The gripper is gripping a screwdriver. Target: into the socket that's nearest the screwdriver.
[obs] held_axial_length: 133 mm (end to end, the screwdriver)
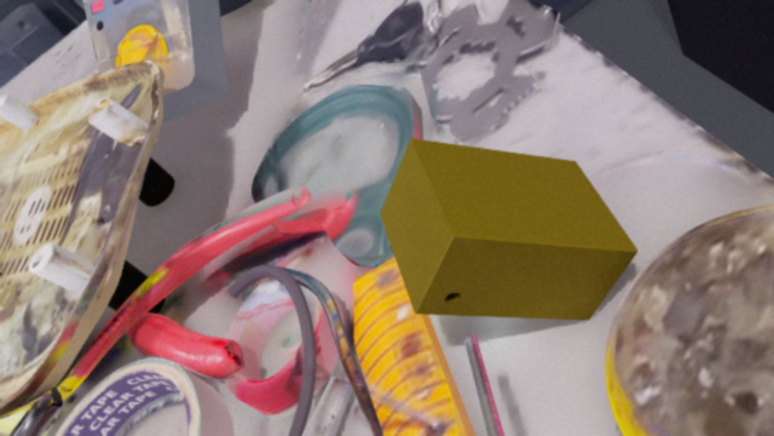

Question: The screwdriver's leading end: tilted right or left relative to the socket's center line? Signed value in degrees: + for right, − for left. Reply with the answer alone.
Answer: 3
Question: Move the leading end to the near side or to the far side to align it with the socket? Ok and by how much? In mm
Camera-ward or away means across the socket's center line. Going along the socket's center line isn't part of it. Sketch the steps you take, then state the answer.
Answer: Leading end at (470, 339), socket at (452, 297)
Gap along the axis ≈ 22.6 mm
Pushed straight in, it lands at (447, 282)
Its miss has a component of 16.1 px to the near side
Scale that way ≈ 1.99 px/mm
Offset = 16.1 / 1.99 = 8.1 mm
So: Far side, 8.1 mm
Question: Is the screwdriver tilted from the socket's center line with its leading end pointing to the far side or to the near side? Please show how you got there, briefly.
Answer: If it were straight, the screwdriver would be seen about 56° from end-on
It's seen about 39° from end-on
Its back end leans 56 - 39 = 17° to the near side, so its leading end points to the far side
So: Far side
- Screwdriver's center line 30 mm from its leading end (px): (492, 412)
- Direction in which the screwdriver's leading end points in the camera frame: [-0.09, -0.47, 0.88]
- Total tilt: 17°
